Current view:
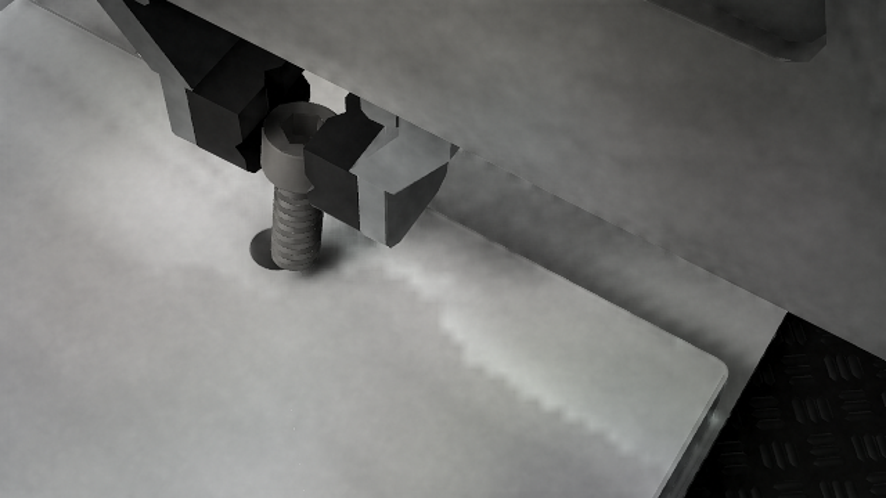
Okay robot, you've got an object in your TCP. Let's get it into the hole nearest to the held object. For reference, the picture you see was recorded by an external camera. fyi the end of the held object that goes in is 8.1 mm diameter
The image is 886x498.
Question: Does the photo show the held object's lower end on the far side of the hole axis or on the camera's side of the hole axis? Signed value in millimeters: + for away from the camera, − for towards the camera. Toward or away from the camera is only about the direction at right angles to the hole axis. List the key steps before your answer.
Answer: Leading end at (295, 253), hole at (277, 248)
Gap along the axis ≈ 1.9 mm
Pushed straight in, it lands at (295, 260)
Its miss has a component of 12.1 px towards the camera
Scale that way ≈ 4.73 px/mm
Offset = 12.1 / 4.73 = 2.6 mm
=> -2.6
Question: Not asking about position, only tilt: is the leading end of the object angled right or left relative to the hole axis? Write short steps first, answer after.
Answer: Leading end at (295, 253)
20 mm back along its center line: (301, 167)
If it were straight, that would be at (295, 175)
The difference has a component of 6.1 px right
At about 6.44 px/mm, that's 6.1 / 6.44 = 0.9 mm
Its rear end leans asin(0.9 / 20) = 3° that way, so its leading end points left
=> left
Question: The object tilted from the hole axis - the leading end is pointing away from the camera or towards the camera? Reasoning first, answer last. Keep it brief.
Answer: If it were straight, the object would be seen about 37° from end-on
It's seen about 42° from end-on
Its rear end leans 42 - 37 = 5° away from the camera, so its leading end points towards the camera
=> towards
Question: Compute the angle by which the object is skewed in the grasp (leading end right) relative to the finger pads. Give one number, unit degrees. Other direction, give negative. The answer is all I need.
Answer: 0
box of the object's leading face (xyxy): [270, 235, 319, 271]
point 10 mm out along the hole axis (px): (277, 210)
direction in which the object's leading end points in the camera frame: [-0.12, 0.67, 0.73]
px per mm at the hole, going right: 6.0
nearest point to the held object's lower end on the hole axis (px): (277, 241)
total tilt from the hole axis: 6°
